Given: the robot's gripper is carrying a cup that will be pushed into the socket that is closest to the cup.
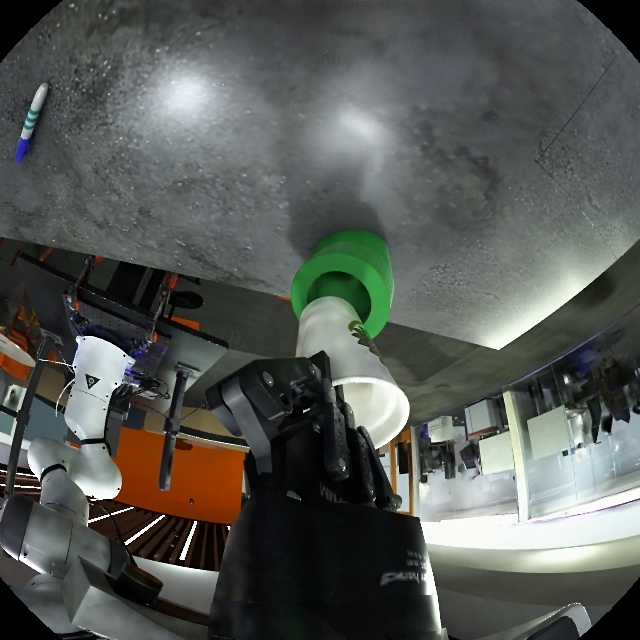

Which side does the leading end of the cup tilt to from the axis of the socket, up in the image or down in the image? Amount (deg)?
2° up

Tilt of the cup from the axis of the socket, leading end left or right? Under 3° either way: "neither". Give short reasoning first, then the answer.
Leading end at (328, 321)
50 mm back along its center line: (333, 347)
If it were straight, that would be at (314, 344)
The difference has a component of 18.8 px right
At about 0.99 px/mm, that's 18.8 / 0.99 = 19.0 mm
Its rear end leans asin(19.0 / 50) = 22° that way, so its leading end points left
Answer: Left

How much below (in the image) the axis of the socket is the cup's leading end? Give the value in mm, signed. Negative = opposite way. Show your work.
Leading end at (328, 321), socket at (338, 302)
Gap along the axis ≈ 12.1 mm
Pushed straight in, it lands at (331, 316)
Its miss has a component of 14.9 px down in the image
Scale that way ≈ 0.78 px/mm
Offset = 14.9 / 0.78 = 19.1 mm
Answer: 19.1

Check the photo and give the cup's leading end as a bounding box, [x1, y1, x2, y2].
[299, 295, 356, 344]

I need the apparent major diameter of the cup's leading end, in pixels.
57

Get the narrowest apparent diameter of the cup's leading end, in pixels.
49

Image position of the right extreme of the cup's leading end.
(356, 320)

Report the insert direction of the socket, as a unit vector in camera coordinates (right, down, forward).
[0.31, -0.45, 0.84]

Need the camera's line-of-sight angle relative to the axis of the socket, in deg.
28
